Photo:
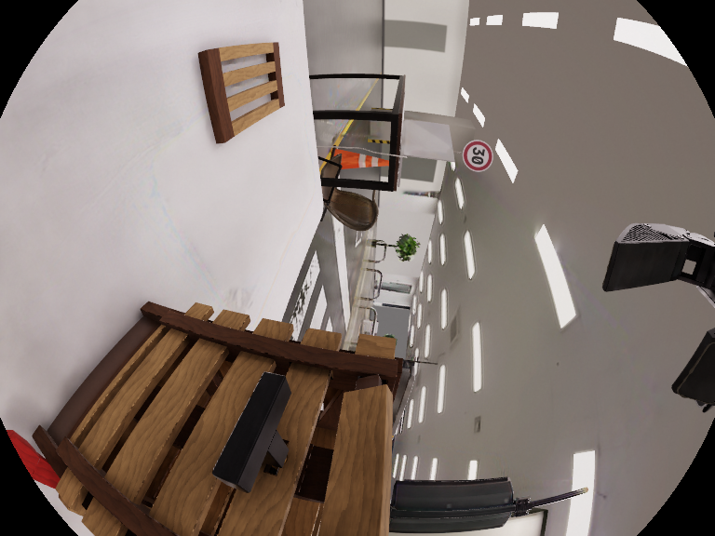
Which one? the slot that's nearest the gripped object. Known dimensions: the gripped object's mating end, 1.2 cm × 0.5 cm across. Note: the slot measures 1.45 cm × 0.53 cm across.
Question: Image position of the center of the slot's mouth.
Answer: [372, 381]
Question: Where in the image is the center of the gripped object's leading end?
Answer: [369, 378]
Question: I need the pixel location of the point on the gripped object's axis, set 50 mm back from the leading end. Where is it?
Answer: [360, 468]
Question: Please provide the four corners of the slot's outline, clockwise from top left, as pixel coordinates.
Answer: [359, 376], [387, 380], [385, 386], [358, 382]
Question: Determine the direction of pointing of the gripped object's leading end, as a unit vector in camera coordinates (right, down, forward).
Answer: [0.10, -0.43, 0.90]
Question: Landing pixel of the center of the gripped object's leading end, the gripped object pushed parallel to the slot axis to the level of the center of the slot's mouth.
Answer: [369, 376]
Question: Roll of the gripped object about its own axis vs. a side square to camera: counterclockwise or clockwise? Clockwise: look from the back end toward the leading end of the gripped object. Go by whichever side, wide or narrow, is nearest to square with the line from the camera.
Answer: Counterclockwise
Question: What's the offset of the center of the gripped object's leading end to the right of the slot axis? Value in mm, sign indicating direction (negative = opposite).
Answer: -2
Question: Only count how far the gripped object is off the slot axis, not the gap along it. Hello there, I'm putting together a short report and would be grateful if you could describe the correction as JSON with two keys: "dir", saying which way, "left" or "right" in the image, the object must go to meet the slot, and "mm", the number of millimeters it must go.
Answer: {"dir": "right", "mm": 2}
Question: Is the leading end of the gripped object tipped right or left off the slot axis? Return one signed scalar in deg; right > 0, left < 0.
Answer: -4
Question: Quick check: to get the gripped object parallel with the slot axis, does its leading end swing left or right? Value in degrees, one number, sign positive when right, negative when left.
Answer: 4
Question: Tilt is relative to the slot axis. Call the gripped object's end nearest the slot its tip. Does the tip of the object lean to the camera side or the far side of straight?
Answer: It leans to the far side, by 5°.
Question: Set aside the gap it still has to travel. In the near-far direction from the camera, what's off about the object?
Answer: It's too near the camera.
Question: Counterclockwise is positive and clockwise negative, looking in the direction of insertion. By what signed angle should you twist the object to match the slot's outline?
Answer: -26°
